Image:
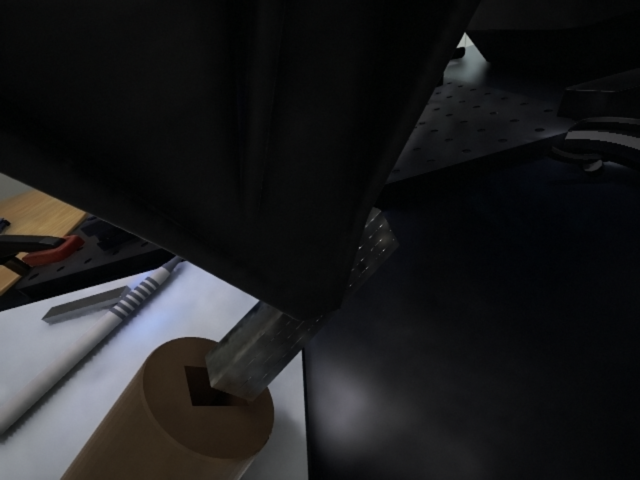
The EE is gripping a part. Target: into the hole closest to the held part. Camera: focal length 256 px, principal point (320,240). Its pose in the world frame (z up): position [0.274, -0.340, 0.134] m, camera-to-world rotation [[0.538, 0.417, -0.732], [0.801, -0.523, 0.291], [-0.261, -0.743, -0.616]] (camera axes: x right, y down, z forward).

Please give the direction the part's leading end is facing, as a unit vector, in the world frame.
[-0.01, -0.96, -0.28]

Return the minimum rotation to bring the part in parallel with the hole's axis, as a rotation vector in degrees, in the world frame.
[11, 0, 0]

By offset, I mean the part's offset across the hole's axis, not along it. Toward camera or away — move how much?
1.7 mm away from the camera.

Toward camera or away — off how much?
1.7 mm toward the camera.

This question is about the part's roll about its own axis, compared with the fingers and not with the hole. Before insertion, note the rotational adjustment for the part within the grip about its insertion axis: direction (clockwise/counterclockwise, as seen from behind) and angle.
Counterclockwise, 2°

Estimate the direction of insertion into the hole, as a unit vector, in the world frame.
[0.00, -0.89, -0.46]

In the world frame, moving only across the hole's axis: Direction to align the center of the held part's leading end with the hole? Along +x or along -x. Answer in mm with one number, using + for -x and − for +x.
+2.2

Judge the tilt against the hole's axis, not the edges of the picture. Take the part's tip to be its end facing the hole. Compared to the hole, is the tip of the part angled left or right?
Left.

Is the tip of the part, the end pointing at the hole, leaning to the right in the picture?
No

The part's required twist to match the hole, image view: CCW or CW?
CCW

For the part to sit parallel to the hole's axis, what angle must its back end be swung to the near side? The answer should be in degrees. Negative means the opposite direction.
+7

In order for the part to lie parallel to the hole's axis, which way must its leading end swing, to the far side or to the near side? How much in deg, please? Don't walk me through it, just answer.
far side, 7°

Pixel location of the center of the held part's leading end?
(228,379)

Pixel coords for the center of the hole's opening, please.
(216,386)

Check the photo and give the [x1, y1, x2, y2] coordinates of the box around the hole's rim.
[183, 365, 248, 406]

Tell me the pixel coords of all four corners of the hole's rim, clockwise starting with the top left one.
(183,365), (235,370), (248,405), (191,406)

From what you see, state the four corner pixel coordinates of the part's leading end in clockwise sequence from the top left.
(203,357), (242,372), (252,402), (209,389)

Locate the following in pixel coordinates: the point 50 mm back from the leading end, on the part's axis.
(360,242)

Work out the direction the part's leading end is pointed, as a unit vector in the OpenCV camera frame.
[-0.70, 0.71, -0.10]

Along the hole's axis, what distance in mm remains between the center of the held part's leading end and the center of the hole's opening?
4.3 mm

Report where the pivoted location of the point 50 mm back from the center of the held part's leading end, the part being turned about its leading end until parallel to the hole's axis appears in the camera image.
(342,223)

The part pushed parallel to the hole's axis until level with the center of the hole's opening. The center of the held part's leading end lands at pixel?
(218,393)
